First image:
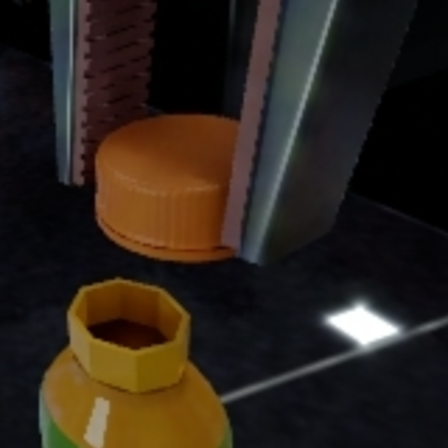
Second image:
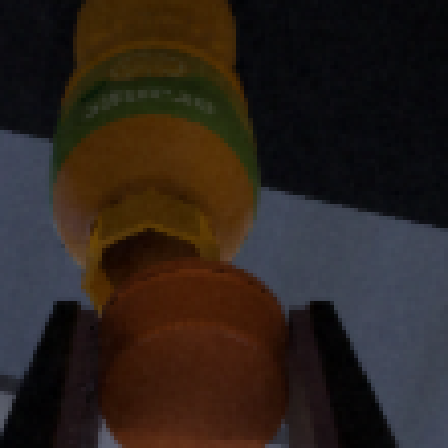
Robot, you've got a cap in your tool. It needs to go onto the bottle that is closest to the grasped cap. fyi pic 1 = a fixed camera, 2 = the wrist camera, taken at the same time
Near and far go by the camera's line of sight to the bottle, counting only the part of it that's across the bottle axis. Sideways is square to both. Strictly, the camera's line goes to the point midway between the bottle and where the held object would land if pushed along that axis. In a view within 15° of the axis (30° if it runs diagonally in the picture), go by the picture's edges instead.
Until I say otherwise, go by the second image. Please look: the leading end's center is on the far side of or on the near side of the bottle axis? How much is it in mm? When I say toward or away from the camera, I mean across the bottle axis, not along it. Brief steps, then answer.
The second image: leading end at (192, 339), bottle at (151, 283)
The first image: leading end at (178, 212), bottle at (126, 314)
Let g be the gap along the axis, d the offset away from the second image's camera, and s the offset to the right in the second image
s ≈ 7.2 mm
In the second image it looks 9.2 mm out along the axis: 0.49 g + 0.87 d - 0.03 s = 9.2
In the first image it looks 23.5 mm out along the axis: 0.71 g - 0.55 d - 0.45 s = 23.5
Solving: g = 32.1 mm, d = -7.2 mm
=> 7.2 mm to the near side
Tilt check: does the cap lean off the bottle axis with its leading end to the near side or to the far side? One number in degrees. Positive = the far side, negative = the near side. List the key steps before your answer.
Leading end at (192, 339)
10 mm back along its center line: (193, 376)
If it were straight, that would be at (193, 373)
The difference has a component of 3.1 px to the far side
At about 5.2 px/mm, that's 3.1 / 5.2 = 0.6 mm
Its tail end leans asin(0.6 / 10) = 3° that way, so its leading end points to the near side
=> -3
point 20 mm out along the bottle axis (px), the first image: (125, 254)
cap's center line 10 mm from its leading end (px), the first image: (178, 176)
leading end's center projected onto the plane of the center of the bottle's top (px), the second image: (188, 249)
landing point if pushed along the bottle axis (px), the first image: (174, 315)
